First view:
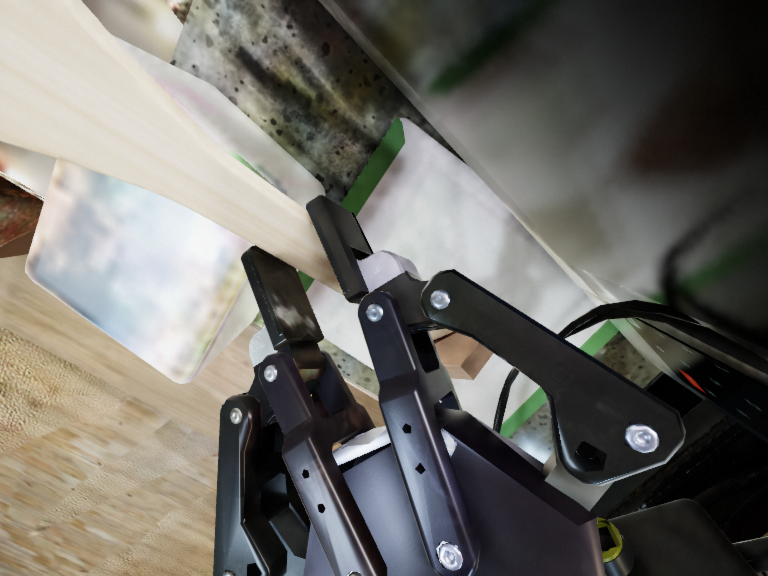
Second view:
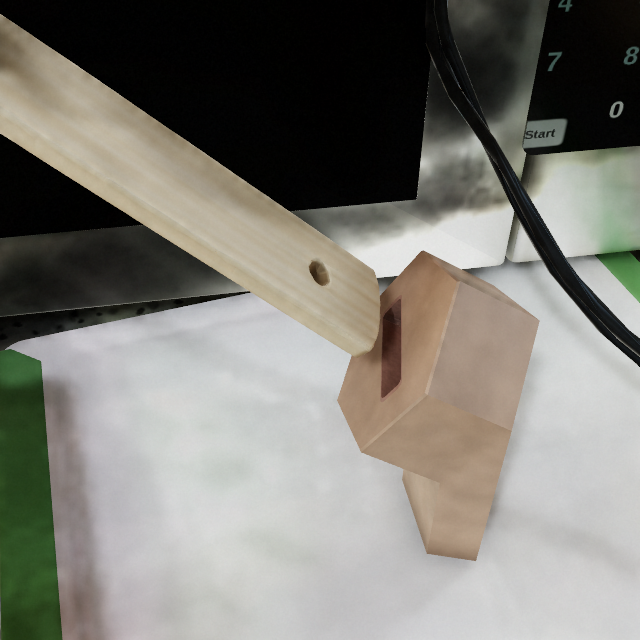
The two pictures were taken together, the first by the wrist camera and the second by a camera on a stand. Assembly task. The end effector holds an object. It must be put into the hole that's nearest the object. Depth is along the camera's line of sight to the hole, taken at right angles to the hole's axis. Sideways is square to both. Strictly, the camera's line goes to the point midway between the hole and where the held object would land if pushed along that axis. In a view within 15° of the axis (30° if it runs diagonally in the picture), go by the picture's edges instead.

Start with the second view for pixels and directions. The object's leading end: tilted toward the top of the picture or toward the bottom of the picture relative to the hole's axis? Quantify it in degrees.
7° down

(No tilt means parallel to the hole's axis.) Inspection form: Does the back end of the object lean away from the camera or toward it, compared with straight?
The back end leans 12° toward the camera.

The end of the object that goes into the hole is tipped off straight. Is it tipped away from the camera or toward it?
away

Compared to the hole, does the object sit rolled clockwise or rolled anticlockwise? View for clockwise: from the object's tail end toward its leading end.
Clockwise

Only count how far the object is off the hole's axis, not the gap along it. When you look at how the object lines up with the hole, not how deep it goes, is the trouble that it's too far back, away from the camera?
No
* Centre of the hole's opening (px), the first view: [446, 331]
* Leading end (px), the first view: [444, 331]
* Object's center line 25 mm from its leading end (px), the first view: [430, 322]
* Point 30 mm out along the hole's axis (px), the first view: [428, 311]
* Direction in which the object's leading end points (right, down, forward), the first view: [0.51, 0.34, 0.79]
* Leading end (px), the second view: [374, 318]
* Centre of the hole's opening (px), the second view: [391, 346]
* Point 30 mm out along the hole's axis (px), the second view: [295, 303]
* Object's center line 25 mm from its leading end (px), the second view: [304, 272]
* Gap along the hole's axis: 9.4 mm
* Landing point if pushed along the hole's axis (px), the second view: [403, 331]
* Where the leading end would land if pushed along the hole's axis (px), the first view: [450, 337]
